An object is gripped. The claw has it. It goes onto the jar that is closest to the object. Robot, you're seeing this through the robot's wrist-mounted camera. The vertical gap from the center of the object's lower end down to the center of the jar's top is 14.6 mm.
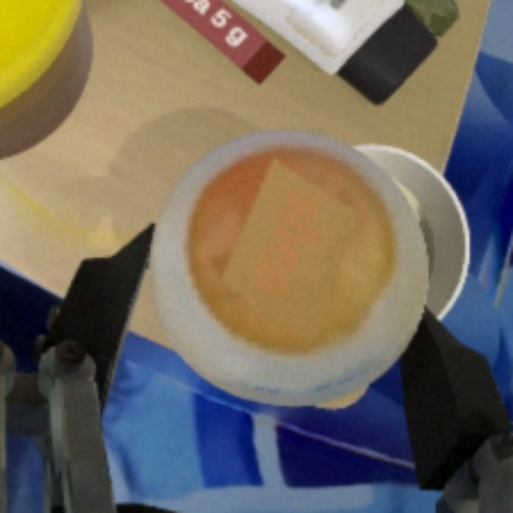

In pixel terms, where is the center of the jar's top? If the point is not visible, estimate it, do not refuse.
(378, 244)

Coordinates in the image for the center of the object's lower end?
(283, 272)

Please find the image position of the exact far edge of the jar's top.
(466, 220)

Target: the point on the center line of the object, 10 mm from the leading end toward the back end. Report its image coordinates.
(292, 265)

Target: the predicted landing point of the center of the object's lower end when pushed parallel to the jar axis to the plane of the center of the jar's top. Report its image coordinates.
(273, 274)

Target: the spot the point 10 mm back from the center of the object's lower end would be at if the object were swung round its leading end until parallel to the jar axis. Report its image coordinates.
(290, 270)

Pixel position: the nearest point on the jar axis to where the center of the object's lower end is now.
(396, 239)

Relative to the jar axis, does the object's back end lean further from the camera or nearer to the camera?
Further

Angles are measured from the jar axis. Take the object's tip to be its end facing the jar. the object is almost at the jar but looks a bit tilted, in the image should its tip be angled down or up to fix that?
its tip should be angled up.

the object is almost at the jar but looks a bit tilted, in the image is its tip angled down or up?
its tip is angled down.

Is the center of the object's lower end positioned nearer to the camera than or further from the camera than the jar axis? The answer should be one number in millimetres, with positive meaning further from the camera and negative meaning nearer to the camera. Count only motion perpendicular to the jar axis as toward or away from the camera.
-32.8

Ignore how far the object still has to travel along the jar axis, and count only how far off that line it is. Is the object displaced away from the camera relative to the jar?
No
